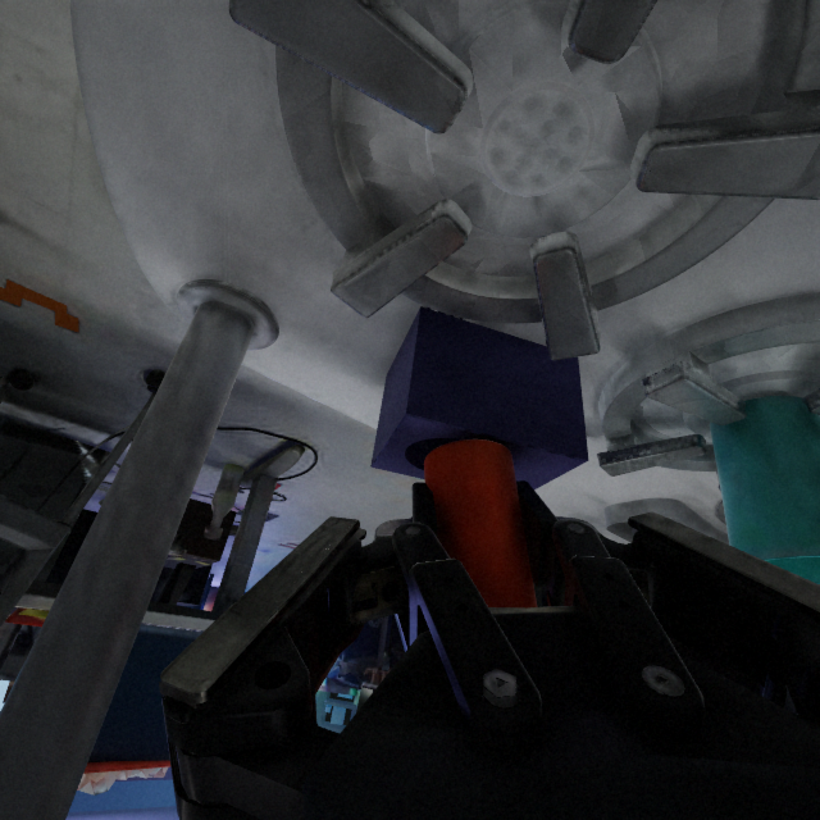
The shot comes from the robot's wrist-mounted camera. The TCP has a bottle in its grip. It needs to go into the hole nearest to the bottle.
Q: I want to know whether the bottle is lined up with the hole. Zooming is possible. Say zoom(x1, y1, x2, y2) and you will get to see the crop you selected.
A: zoom(320, 360, 610, 650)
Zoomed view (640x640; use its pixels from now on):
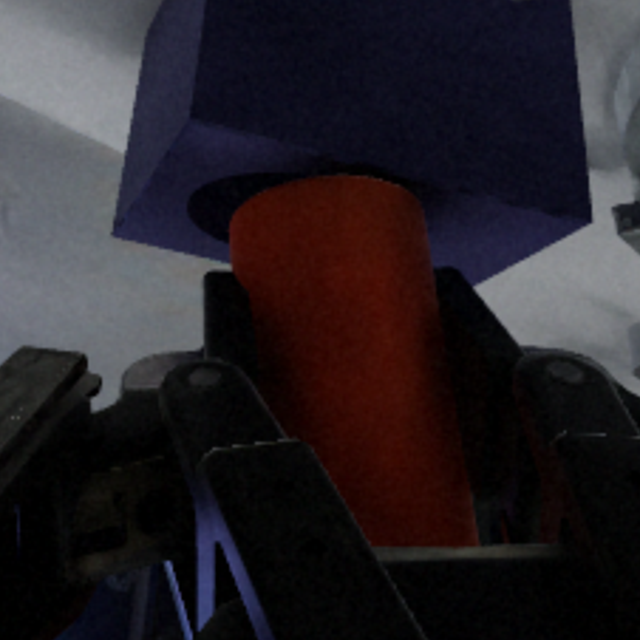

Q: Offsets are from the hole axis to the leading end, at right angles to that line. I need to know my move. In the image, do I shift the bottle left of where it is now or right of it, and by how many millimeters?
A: Left of it, 7 mm

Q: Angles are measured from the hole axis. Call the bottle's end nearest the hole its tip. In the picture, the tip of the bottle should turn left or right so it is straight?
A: right

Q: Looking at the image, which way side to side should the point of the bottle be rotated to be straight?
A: Right

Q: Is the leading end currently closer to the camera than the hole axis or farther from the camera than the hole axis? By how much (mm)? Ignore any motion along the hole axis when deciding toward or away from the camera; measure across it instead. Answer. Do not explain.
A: 7 mm closer

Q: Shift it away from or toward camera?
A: Away
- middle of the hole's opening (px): (285, 218)
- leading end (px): (324, 217)
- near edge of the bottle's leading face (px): (329, 171)
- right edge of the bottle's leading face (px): (421, 211)
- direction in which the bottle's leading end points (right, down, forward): [-0.03, -0.85, 0.53]
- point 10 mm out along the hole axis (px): (281, 268)
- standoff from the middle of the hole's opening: 3 mm
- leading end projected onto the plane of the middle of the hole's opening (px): (325, 204)
